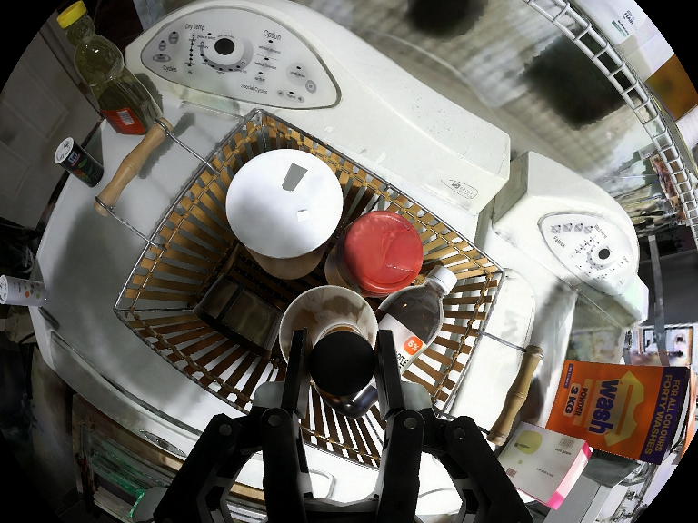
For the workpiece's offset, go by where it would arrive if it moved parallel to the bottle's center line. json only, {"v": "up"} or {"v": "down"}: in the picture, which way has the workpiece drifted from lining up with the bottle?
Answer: {"v": "down"}
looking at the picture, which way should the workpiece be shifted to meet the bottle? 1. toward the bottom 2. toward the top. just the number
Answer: 2
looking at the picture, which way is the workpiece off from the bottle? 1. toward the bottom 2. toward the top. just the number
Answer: 1
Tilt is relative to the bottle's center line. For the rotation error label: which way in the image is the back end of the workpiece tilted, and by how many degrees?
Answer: Left, 13°
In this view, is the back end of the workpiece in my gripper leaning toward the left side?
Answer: Yes
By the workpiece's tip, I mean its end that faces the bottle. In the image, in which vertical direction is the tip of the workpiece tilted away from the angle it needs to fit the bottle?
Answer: Down
